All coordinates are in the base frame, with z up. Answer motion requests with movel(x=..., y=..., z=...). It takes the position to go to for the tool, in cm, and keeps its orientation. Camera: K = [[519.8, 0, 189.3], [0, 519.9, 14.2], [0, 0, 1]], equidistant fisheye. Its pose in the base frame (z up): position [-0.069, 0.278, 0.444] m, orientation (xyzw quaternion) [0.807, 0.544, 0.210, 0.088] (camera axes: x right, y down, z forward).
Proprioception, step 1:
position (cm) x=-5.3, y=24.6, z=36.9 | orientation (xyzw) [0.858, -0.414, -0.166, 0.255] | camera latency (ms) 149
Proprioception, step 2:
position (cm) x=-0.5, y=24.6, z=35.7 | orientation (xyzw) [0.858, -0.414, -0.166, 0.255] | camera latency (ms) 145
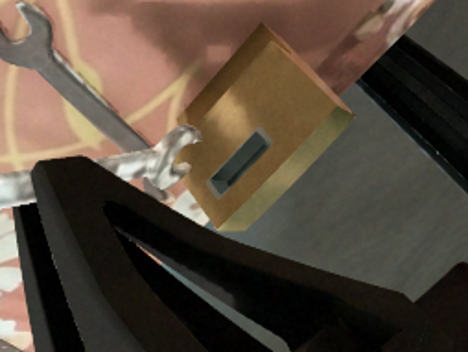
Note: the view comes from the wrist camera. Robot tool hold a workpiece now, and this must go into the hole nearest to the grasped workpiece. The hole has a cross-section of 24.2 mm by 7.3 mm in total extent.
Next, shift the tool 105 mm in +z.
movel(x=-0.5, y=24.6, z=46.2)
